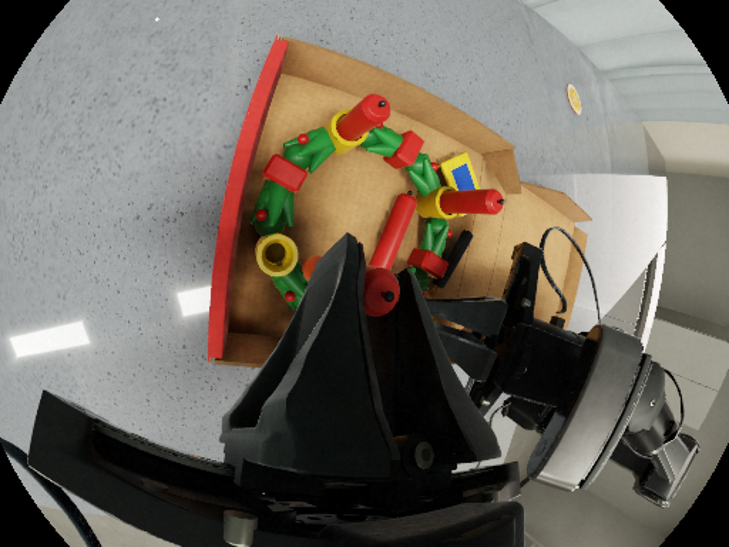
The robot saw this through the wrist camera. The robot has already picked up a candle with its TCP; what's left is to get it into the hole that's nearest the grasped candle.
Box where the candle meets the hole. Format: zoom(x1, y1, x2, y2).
zoom(200, 150, 360, 310)
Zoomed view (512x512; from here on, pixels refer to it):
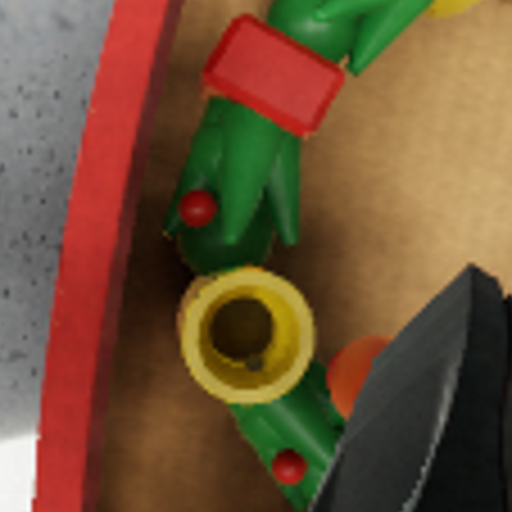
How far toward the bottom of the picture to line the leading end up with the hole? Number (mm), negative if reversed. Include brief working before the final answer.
Leading end at (358, 375), hole at (249, 337)
Gap along the axis ≈ 2.4 mm
Pushed straight in, it lands at (355, 373)
Its miss has a component of 43.9 px toward the bottom of the picture
Scale that way ≈ 5.55 px/mm
Offset = 43.9 / 5.55 = 7.9 mm
So: -7.9
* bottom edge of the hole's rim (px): (252, 389)
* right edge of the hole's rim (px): (301, 333)
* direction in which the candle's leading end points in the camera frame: [-0.45, -0.12, 0.88]
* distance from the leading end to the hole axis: 20.6 mm
